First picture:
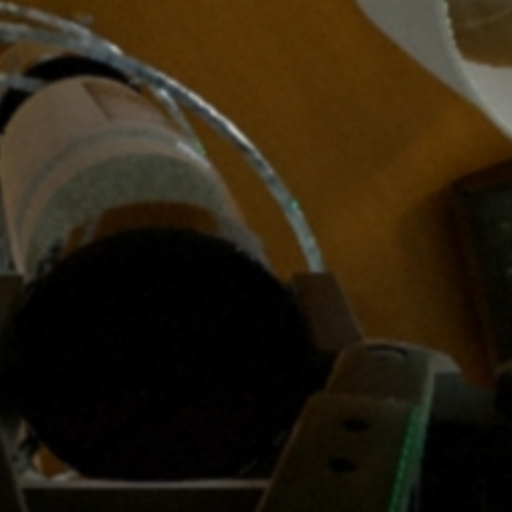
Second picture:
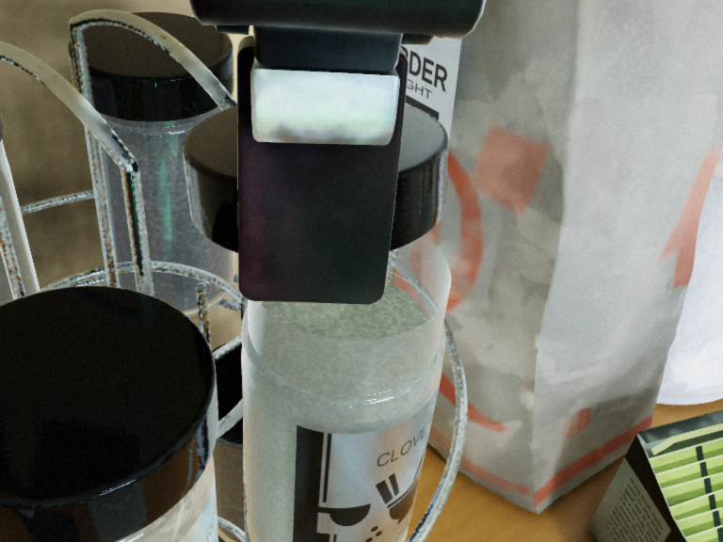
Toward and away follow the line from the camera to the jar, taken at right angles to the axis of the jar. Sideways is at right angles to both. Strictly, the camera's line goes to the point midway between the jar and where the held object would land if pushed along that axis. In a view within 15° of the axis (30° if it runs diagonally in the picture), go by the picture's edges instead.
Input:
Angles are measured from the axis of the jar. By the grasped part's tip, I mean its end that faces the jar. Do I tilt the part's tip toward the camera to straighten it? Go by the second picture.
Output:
No.
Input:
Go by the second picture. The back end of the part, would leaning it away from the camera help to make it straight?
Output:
No
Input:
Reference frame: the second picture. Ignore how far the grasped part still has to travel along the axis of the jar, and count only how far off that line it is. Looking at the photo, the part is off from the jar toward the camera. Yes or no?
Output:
Yes
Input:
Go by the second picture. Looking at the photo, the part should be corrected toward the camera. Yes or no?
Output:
No
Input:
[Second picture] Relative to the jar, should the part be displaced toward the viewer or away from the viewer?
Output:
Away from the viewer
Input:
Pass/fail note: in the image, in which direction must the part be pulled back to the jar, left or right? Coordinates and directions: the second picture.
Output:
Right
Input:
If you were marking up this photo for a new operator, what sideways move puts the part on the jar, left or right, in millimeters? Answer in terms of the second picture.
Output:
Right, 6.8 mm
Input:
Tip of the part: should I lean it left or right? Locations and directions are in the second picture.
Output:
Left.
